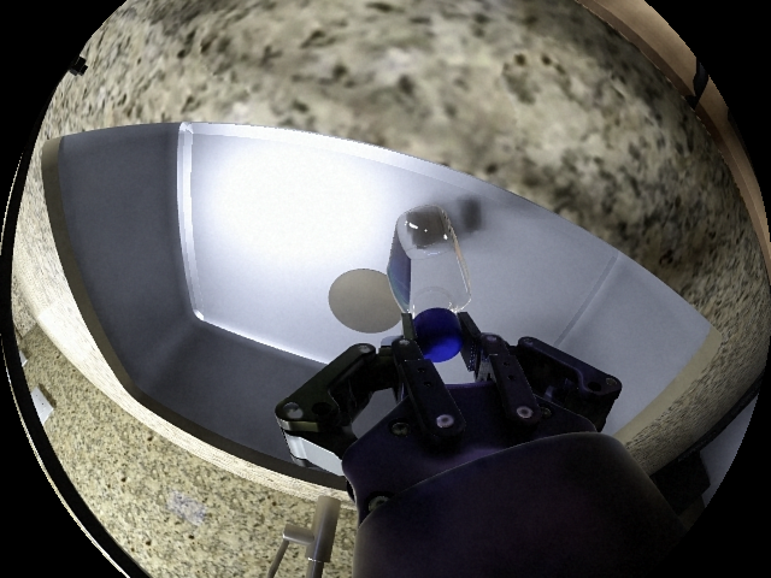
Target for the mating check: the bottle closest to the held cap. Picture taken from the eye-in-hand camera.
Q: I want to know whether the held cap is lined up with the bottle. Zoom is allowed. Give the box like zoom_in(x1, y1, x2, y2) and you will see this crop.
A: zoom_in(390, 240, 520, 370)
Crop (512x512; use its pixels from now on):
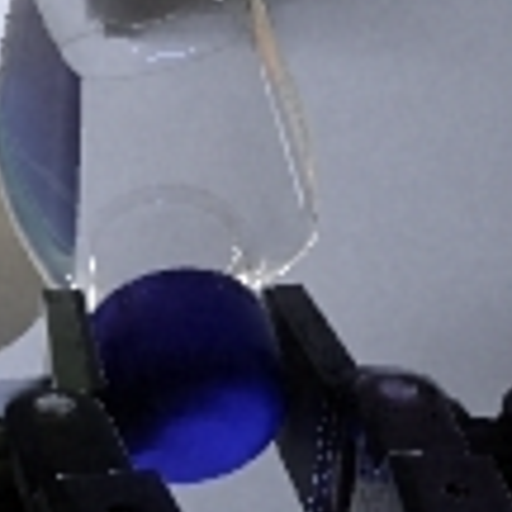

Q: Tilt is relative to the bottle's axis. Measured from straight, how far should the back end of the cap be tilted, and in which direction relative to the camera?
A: 4°, toward the camera

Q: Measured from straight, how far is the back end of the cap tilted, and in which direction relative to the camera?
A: 4°, away from the camera

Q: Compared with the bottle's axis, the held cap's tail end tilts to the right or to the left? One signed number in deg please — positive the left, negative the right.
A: -5
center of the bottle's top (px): [166, 277]
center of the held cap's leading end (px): [174, 340]
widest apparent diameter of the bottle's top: 176 px
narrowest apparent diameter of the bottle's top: 141 px
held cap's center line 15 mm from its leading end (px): [188, 410]
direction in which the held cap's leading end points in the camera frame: [0.00, -0.59, 0.81]
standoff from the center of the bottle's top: 15 mm
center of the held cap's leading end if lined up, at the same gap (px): [170, 333]
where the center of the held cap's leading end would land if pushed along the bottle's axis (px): [170, 284]
